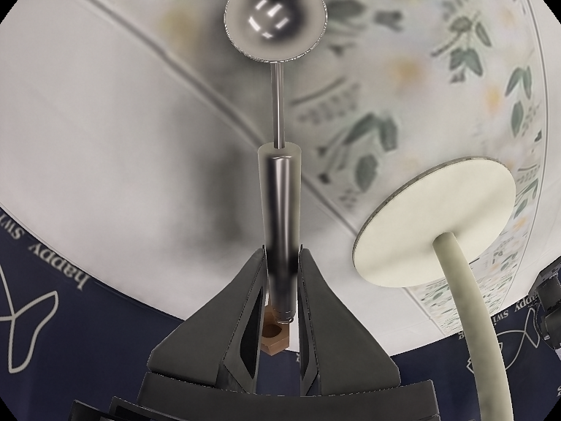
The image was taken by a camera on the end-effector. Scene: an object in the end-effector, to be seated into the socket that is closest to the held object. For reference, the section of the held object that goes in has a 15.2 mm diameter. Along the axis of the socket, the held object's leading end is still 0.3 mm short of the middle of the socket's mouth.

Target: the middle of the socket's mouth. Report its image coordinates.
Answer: [268, 324]

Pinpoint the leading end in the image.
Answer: [284, 323]

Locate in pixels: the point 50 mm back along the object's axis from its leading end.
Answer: [283, 280]

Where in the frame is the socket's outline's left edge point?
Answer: [254, 326]

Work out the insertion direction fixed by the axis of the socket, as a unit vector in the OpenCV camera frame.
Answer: [0.03, 0.71, 0.70]

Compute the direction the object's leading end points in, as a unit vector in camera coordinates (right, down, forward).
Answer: [0.03, 0.82, 0.57]

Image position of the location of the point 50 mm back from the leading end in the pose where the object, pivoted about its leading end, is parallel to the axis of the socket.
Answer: [282, 294]

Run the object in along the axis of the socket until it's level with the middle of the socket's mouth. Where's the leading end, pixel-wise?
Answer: [284, 323]

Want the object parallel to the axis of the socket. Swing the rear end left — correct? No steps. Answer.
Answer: Yes

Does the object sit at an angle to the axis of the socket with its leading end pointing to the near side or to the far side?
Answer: Near side

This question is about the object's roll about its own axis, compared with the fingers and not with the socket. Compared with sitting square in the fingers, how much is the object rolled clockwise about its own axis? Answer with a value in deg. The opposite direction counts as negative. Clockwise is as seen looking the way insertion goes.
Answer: 0.1
